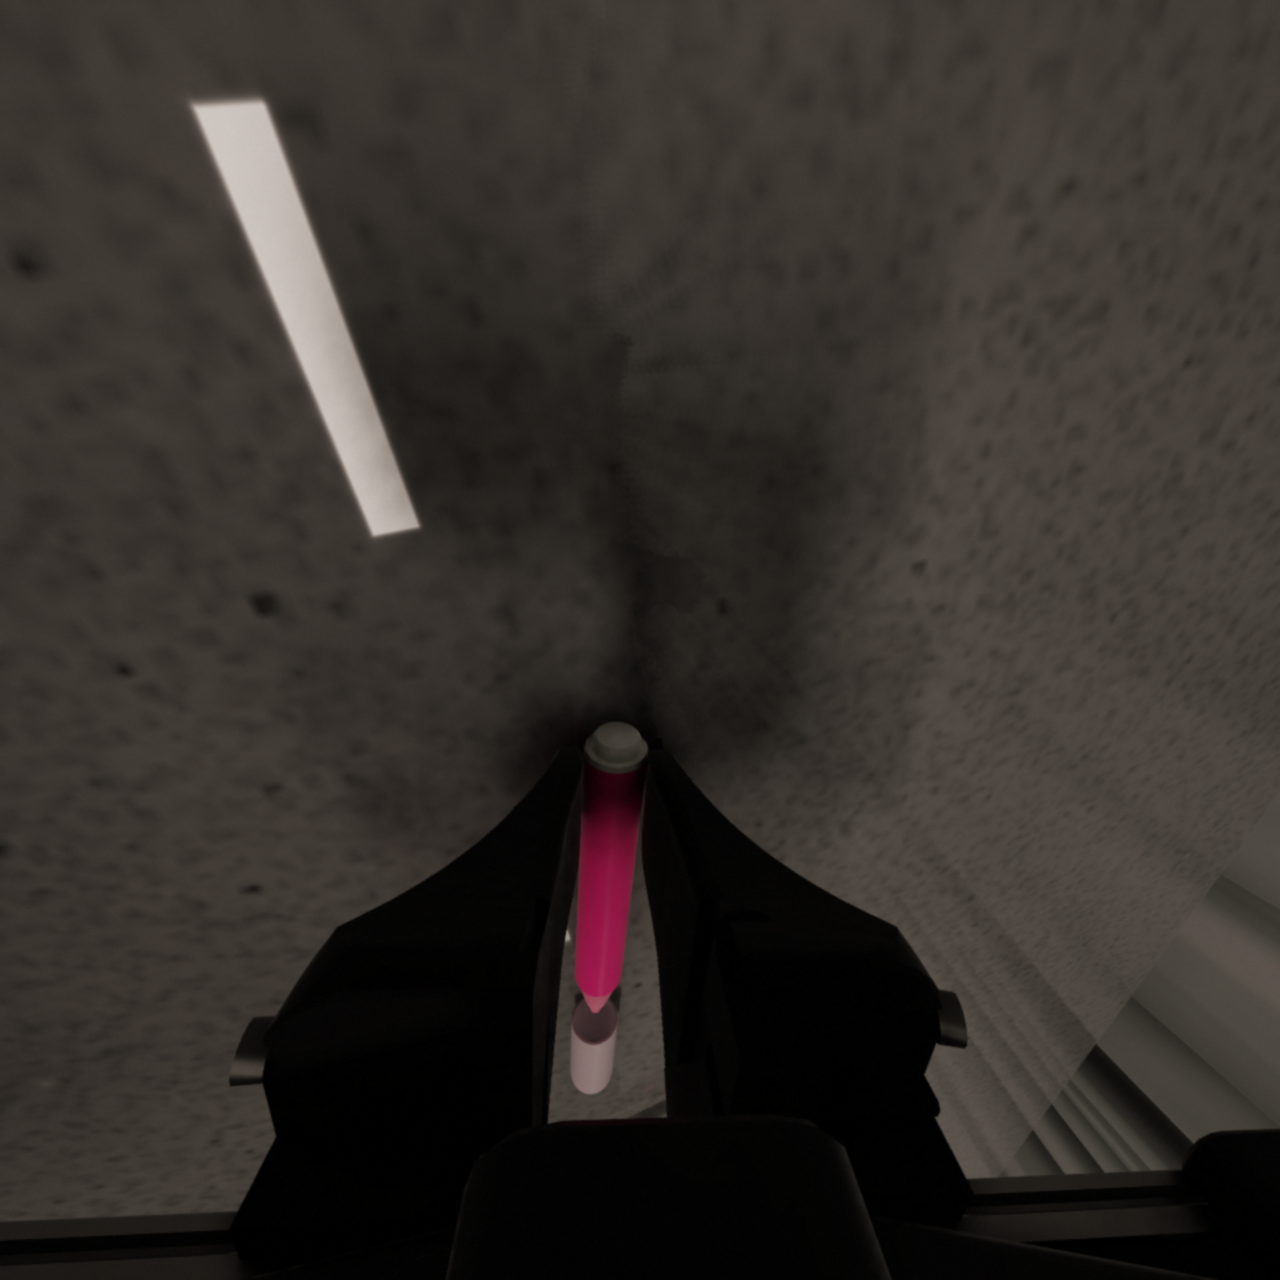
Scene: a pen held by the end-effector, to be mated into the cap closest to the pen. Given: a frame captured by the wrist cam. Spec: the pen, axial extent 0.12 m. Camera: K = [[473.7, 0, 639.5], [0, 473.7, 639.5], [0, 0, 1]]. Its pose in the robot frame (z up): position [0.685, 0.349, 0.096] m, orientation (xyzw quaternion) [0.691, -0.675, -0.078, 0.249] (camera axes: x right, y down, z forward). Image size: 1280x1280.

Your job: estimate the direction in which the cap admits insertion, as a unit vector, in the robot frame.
[-1.00, 0.00, 0.00]
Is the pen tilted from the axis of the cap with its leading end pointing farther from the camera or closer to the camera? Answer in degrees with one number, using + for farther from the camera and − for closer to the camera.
0
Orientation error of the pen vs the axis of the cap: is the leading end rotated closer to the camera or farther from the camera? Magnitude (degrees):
0°
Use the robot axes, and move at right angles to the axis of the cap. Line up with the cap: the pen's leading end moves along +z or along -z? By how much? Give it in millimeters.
1.9 mm +z
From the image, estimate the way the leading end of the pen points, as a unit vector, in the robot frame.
[-1.00, 0.01, 0.00]
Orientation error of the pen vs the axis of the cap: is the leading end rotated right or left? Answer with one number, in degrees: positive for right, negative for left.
0
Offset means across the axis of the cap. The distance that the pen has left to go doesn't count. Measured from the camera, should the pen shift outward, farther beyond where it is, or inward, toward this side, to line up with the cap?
Inward
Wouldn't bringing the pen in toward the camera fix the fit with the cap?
Yes
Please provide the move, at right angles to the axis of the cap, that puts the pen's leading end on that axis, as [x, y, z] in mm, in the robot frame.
[0.0, 0.4, 1.9]
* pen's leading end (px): x=595, y=1008
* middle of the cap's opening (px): x=594, y=1017
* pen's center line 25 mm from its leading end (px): x=598, y=967
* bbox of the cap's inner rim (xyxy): [574, 994, 615, 1042]
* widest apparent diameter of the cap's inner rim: 48 px
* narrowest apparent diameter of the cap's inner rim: 41 px
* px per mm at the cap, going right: 2.9
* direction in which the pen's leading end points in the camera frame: [-0.09, 0.89, 0.44]
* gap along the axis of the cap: 1.3 mm
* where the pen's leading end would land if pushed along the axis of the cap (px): x=595, y=1010
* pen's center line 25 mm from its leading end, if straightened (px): x=598, y=966
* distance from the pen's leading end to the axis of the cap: 2.0 mm
